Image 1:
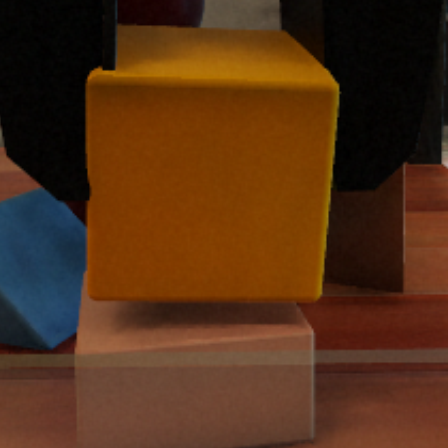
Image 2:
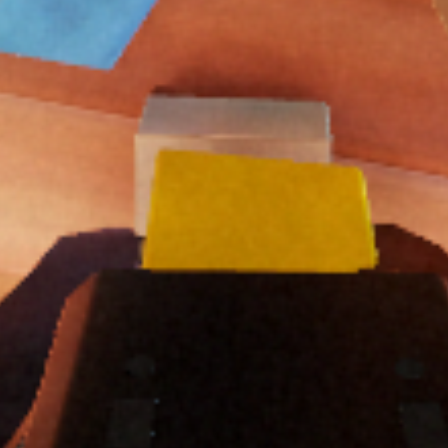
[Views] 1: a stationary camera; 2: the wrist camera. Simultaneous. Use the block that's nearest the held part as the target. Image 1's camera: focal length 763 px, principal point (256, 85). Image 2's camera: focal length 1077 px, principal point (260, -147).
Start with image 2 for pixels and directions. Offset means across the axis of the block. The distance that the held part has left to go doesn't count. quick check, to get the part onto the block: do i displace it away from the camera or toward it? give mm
away from the camera, 2.0 mm

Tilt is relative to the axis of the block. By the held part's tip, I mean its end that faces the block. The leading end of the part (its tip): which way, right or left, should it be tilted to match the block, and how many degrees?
Right, 2°

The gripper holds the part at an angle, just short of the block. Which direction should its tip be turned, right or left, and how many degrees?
Right, 2 degrees

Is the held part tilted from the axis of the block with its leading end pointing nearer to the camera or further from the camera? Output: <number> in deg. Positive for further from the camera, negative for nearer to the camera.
-11

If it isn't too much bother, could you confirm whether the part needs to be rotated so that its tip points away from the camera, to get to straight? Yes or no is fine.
Yes

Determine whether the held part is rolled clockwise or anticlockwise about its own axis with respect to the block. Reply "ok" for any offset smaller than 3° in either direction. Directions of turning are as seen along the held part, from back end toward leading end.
clockwise
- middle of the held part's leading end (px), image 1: (203, 248)
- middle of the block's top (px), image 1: (186, 296)
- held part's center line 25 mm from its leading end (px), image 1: (210, 73)
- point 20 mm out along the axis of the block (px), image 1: (184, 150)
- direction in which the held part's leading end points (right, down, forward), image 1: [-0.06, 0.96, 0.27]
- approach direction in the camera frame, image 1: [0.01, 1.00, 0.09]
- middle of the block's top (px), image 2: (230, 227)
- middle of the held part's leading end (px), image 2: (248, 237)
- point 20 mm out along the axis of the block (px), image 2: (224, 308)
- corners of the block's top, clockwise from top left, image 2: (134, 132), (333, 139), (324, 319), (132, 312)
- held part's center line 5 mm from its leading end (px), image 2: (248, 262)
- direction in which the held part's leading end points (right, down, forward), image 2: [-0.01, -0.36, 0.93]
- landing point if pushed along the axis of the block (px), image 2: (248, 215)
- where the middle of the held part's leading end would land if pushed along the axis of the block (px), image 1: (204, 290)
